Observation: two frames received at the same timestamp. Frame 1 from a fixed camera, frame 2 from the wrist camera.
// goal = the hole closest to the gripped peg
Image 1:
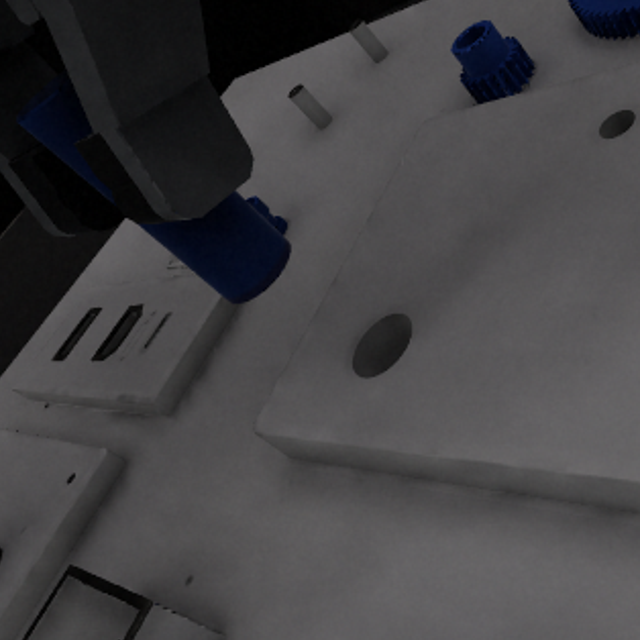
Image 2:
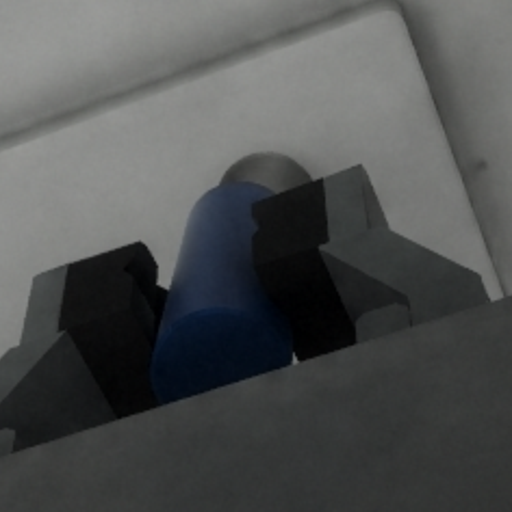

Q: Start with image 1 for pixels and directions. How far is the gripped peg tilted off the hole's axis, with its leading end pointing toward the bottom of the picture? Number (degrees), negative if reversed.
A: 1
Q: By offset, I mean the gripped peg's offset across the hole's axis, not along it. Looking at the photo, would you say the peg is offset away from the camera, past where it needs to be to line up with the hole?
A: No
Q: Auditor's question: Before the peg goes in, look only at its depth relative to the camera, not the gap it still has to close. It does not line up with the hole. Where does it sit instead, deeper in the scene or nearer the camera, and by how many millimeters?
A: Nearer the camera, 3.0 mm
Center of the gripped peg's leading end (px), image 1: (260, 272)
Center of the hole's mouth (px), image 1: (381, 344)
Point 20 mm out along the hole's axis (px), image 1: (323, 292)
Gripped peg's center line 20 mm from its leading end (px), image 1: (186, 204)
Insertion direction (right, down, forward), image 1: [0.56, 0.65, 0.51]
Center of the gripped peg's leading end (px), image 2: (241, 232)
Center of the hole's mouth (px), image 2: (267, 200)
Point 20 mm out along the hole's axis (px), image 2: (263, 236)
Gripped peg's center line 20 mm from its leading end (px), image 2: (233, 282)
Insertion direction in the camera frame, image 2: [0.05, -0.26, 0.96]
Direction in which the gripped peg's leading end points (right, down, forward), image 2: [0.05, -0.28, 0.96]
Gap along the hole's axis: 35.0 mm
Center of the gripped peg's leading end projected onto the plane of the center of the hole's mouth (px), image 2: (251, 169)
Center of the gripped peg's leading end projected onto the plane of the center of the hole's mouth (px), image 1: (371, 367)
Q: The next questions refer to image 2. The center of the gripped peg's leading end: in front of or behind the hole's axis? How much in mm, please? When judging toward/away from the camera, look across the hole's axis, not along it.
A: 5.0 mm in front
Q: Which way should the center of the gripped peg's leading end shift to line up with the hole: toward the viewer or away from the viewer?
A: Away
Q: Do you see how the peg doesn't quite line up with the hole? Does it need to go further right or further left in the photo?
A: It needs to go further right.
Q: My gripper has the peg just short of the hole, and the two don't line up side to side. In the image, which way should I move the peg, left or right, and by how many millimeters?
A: Right, 3.3 mm
